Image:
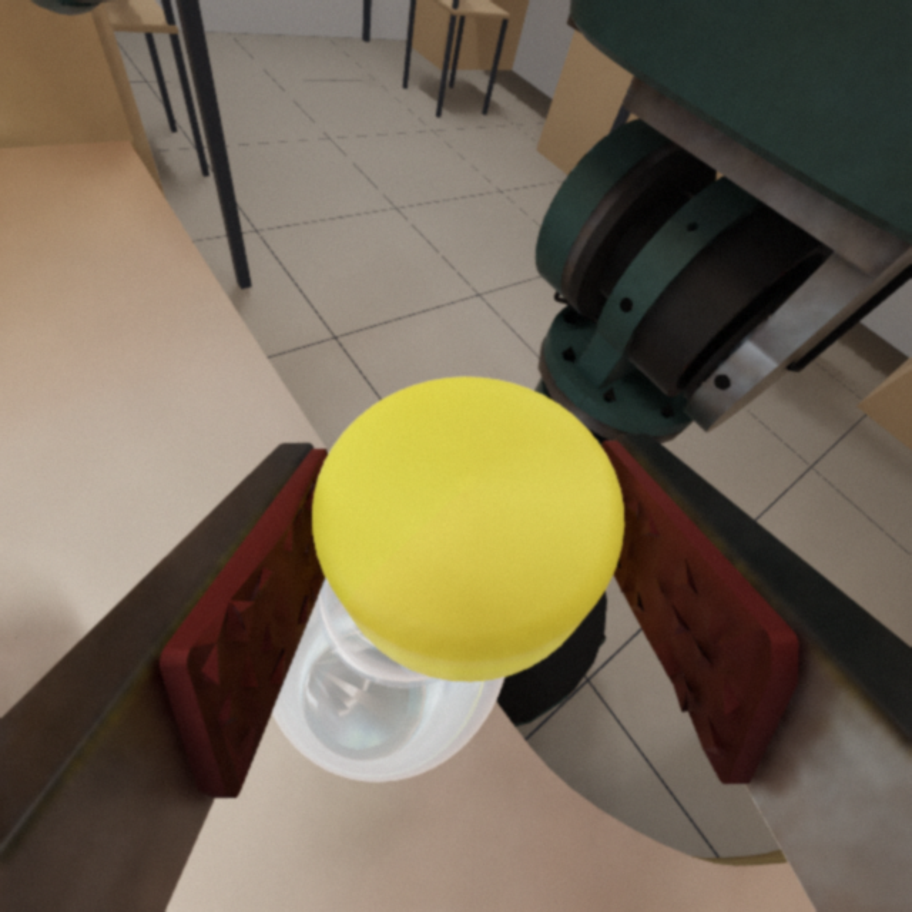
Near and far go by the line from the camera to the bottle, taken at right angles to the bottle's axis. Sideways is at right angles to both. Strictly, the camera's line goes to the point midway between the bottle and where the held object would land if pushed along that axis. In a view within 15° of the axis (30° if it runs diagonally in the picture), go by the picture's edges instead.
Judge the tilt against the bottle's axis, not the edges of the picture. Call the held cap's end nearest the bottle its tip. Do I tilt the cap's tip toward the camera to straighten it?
Yes.
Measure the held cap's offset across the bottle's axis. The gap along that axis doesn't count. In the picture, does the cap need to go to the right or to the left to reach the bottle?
It needs to go to the left.
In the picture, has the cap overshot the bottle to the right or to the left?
It has overshot to the right.
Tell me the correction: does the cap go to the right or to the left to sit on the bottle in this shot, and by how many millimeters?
To the left, 5.4 millimeters
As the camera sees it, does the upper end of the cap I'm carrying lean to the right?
No
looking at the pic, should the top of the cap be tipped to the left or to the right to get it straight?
right
